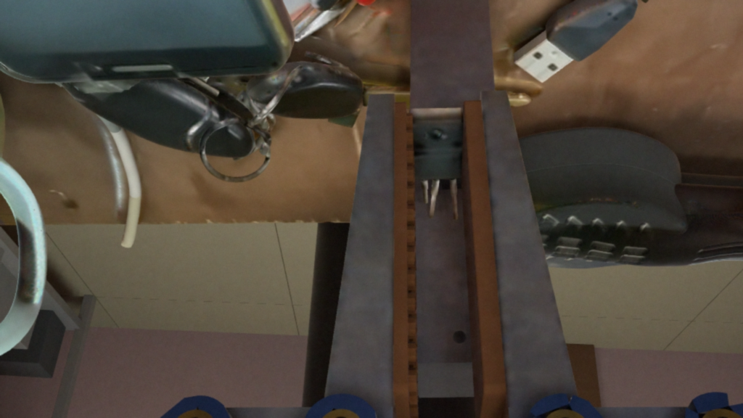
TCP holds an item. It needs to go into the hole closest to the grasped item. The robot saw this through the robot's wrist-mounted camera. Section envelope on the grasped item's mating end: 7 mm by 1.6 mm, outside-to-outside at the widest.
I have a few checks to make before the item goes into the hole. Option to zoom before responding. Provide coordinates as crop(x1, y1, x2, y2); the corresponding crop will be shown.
crop(360, 120, 540, 300)
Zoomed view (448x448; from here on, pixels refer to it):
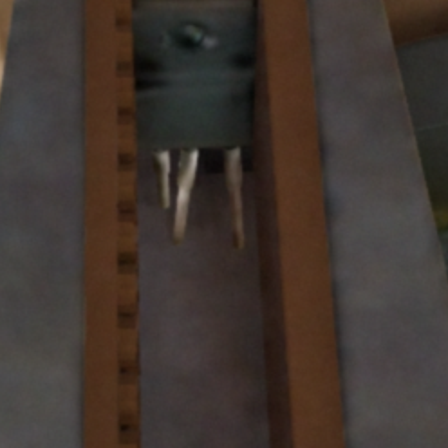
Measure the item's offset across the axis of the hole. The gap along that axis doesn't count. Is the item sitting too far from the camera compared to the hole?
No
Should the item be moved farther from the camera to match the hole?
Yes
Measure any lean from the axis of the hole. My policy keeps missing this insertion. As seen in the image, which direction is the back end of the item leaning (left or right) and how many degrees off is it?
Right, 2 degrees
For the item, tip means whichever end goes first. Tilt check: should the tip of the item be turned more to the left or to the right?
right
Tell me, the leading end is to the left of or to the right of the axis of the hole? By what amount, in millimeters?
Left, 4 mm
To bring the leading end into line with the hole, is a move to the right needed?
Yes
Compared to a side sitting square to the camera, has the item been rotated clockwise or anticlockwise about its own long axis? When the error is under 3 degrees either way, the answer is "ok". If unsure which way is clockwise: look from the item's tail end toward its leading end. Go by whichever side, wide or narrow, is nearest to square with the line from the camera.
Clockwise
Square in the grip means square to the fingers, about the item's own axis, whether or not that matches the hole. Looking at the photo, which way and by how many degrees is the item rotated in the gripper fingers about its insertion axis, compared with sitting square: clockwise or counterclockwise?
clockwise, 3°
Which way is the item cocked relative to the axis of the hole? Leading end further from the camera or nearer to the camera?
Nearer
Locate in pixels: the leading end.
[208, 245]
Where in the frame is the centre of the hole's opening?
[237, 160]
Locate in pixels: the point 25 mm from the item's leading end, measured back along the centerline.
[184, 52]
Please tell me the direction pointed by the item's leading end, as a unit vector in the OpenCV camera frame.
[0.15, 0.58, 0.80]
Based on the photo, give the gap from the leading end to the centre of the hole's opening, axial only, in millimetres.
2 mm
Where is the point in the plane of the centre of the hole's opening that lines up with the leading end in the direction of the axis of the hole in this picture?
[210, 255]
